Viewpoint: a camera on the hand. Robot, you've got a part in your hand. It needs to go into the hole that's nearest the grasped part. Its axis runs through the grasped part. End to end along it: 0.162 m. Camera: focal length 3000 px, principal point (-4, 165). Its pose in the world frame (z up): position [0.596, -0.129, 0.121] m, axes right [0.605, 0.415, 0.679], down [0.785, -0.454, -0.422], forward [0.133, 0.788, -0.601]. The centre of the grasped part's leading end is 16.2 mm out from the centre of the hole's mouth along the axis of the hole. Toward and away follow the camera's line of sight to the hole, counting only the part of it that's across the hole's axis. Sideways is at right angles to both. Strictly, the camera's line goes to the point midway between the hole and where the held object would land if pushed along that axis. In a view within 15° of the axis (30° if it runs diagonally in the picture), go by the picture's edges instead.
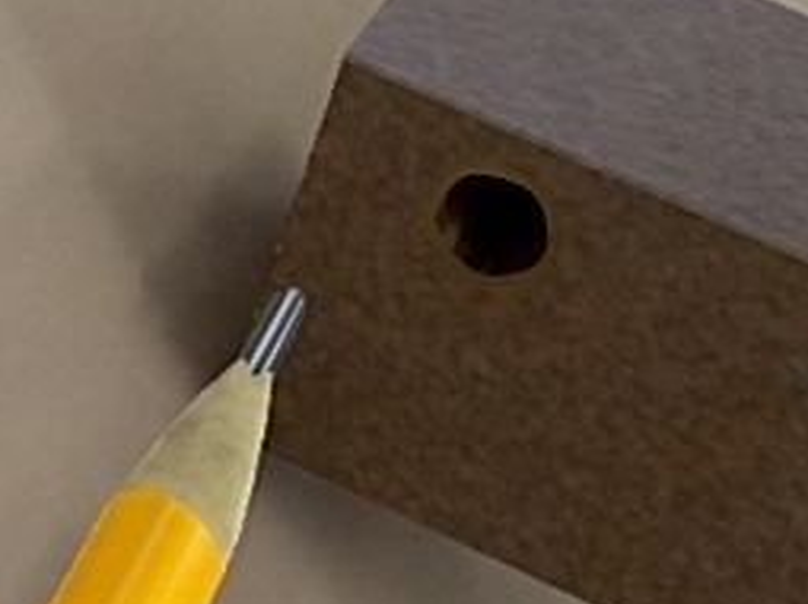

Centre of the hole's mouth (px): (492, 225)
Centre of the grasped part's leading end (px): (295, 292)
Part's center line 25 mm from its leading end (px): (164, 540)
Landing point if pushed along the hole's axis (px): (381, 168)
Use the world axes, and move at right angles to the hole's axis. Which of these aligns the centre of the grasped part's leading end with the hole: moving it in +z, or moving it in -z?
+z
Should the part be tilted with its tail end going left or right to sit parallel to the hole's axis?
Left
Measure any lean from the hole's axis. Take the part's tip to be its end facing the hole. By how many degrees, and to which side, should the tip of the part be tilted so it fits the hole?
3.9° to the right
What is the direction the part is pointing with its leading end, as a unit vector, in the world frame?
[-0.06, 1.00, -0.03]
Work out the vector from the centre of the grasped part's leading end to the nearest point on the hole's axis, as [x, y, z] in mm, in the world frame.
[6.8, 0.0, 4.0]
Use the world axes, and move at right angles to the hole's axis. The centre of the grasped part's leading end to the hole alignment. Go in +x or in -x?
+x
